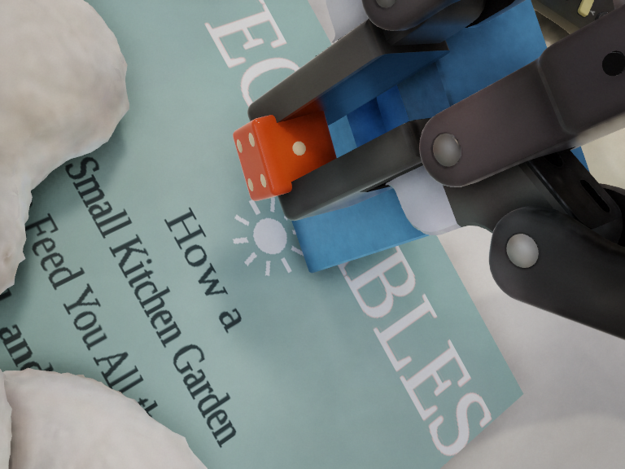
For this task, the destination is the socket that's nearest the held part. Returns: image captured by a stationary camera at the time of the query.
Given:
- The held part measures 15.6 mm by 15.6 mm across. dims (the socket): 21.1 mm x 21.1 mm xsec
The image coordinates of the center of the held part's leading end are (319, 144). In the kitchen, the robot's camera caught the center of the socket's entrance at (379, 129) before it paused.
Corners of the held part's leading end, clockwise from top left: (296, 115), (324, 101), (344, 176), (315, 184)
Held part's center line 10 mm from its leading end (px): (275, 156)
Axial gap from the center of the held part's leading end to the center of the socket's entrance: 16 mm
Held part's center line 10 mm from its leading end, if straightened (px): (277, 154)
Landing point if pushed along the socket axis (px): (380, 131)
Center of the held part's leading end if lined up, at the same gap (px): (319, 143)
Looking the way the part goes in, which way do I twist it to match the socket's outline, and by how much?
Counterclockwise, 7°
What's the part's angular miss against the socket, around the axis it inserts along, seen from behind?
7 degrees clockwise
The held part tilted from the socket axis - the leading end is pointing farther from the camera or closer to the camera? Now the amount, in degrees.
7° closer
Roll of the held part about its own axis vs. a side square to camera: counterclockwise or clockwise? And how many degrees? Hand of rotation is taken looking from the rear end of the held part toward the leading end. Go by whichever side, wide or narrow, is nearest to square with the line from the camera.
3° counterclockwise
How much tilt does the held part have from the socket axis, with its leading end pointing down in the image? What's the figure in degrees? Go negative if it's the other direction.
-2
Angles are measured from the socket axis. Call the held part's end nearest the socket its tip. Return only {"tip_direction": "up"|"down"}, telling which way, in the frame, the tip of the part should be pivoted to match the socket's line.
{"tip_direction": "down"}
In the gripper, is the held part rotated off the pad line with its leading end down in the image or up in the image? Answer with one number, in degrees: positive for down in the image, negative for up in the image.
1
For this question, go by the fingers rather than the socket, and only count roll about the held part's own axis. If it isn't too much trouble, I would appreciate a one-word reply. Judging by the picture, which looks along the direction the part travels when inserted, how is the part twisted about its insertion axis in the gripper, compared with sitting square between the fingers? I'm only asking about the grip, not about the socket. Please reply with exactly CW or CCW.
CW
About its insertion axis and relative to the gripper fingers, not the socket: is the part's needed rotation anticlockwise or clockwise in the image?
anticlockwise
